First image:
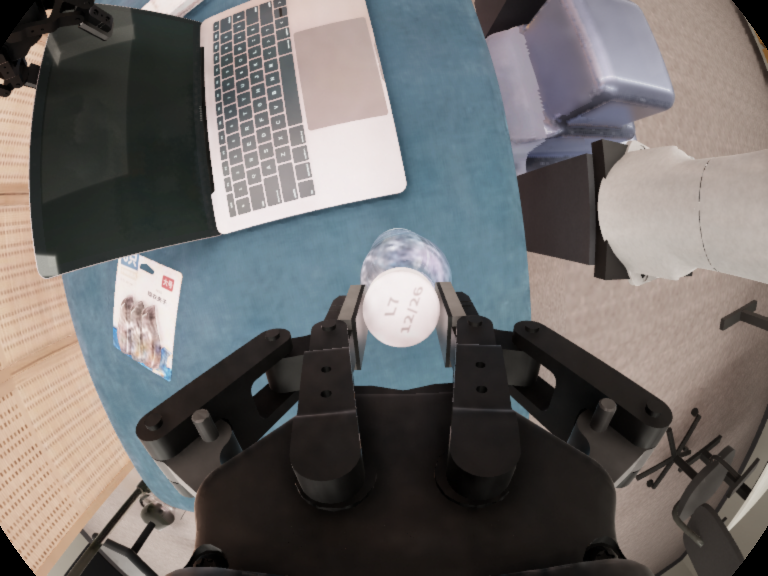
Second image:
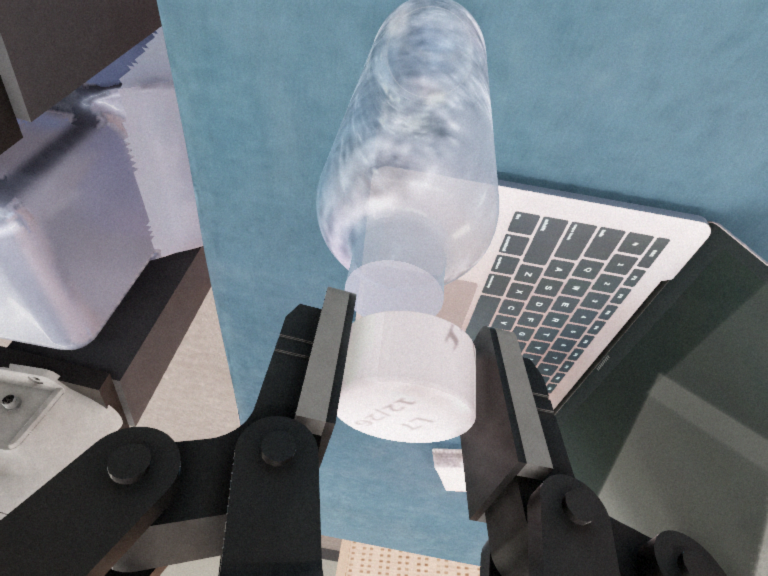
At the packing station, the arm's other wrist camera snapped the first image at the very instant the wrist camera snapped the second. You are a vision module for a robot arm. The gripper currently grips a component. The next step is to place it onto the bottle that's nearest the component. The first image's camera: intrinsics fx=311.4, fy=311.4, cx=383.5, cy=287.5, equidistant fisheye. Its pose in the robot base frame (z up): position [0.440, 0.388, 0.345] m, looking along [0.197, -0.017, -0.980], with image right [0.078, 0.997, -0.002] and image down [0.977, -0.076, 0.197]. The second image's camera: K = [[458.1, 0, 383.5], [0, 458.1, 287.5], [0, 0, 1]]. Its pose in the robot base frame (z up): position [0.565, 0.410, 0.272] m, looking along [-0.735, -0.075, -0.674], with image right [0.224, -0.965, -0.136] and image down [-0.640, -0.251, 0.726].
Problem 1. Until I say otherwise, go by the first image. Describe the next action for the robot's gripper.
Swing the component's back end 2° right and 4° down in the image, pivoting on its leading end. Shift the component 5.7 mm right. Then guide it straight on.
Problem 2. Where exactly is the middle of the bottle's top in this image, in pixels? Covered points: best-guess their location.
[410, 295]
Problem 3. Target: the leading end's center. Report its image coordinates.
[401, 302]
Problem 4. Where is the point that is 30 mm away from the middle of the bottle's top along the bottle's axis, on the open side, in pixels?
[416, 311]
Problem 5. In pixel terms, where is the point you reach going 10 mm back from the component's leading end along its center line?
[401, 306]
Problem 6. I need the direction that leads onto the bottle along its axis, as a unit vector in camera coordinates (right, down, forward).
[0.00, -0.20, 0.98]
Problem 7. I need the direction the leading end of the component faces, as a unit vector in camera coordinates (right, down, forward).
[0.04, -0.13, 0.99]
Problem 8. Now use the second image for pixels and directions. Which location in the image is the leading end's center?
[407, 349]
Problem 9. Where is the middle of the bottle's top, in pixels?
[393, 296]
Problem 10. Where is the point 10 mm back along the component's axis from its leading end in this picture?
[404, 387]
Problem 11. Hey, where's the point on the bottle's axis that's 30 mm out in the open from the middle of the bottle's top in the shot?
[376, 398]
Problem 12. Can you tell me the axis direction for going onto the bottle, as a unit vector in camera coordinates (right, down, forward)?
[0.14, -0.73, 0.67]
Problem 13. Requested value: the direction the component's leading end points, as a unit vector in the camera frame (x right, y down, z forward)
[0.12, -0.78, 0.62]
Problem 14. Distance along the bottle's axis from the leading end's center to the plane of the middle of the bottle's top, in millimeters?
15.0 mm
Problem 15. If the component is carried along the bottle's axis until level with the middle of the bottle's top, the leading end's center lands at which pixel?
[413, 302]
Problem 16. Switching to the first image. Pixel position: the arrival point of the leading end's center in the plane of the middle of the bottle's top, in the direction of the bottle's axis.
[399, 295]
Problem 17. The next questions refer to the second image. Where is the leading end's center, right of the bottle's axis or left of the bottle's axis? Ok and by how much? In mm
5.5 mm right
